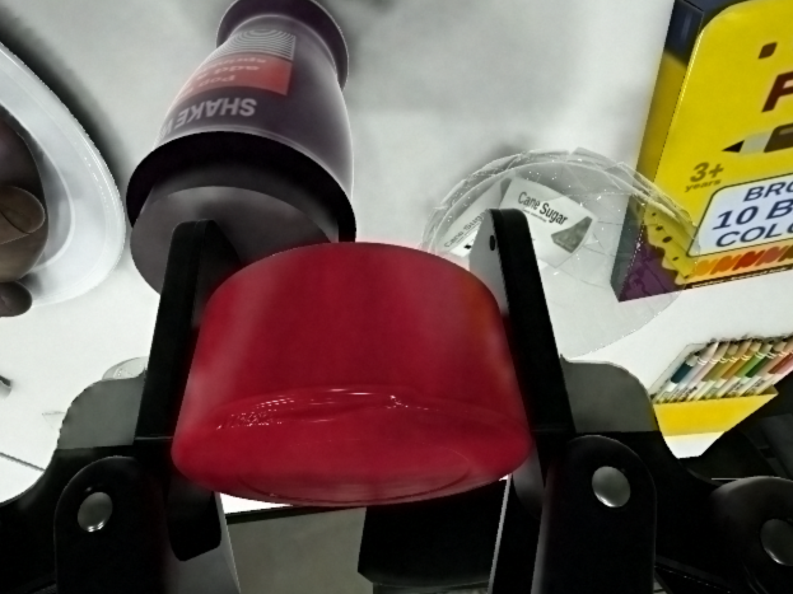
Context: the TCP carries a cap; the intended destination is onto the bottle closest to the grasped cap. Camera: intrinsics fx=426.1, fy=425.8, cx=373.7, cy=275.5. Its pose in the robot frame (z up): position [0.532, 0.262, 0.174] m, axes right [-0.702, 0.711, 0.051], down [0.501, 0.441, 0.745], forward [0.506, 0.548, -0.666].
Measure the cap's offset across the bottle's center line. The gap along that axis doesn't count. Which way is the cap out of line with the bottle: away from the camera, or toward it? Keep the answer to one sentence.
It is out of line toward the camera.
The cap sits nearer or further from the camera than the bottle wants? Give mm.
Nearer, 8.8 mm.
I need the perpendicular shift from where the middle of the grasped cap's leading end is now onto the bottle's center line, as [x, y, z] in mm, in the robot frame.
[19.8, -14.4, 0.0]
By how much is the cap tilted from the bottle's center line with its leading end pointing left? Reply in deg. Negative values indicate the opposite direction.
0
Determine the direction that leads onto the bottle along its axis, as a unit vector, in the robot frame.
[0.00, 0.00, -1.00]
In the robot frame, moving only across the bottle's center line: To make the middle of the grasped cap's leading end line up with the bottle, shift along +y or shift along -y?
-y
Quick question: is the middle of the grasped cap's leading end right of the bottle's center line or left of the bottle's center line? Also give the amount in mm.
Right, 22.9 mm
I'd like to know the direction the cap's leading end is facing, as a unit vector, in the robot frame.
[-0.05, -0.02, -1.00]
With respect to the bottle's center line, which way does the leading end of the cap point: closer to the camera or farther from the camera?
Closer
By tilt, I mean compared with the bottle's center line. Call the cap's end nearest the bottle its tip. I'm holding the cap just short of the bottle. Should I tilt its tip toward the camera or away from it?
Away from the camera.
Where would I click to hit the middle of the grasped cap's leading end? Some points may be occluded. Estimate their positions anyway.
(354, 339)
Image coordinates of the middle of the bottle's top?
(238, 267)
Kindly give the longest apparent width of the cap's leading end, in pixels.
297 px
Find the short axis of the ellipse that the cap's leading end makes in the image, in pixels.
158 px
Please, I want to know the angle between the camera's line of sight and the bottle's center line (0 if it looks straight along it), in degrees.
48 degrees
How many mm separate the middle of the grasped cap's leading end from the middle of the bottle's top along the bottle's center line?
21.8 mm
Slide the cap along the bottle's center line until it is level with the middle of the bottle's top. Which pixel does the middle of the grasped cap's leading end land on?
(352, 250)
